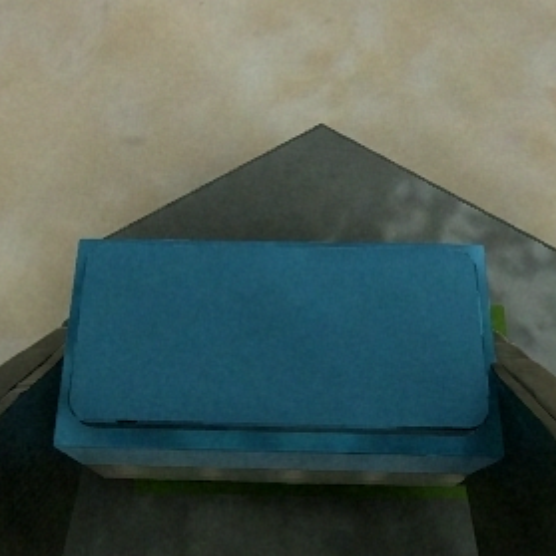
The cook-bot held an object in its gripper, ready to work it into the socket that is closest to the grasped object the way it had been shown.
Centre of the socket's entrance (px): (324, 396)
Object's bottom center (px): (278, 394)
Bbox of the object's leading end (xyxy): [103, 310, 453, 487]
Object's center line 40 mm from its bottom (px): (278, 337)
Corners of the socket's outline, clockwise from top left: (165, 311), (483, 315), (496, 487), (156, 481)
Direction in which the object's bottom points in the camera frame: [0.03, 0.44, 0.90]
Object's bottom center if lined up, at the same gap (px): (326, 394)
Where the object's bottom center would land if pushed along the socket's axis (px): (277, 396)
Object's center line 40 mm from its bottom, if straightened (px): (280, 370)
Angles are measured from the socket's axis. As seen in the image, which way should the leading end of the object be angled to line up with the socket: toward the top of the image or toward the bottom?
top
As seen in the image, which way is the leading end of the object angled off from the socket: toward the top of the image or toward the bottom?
bottom
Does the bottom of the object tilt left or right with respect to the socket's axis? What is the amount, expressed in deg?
0 degrees
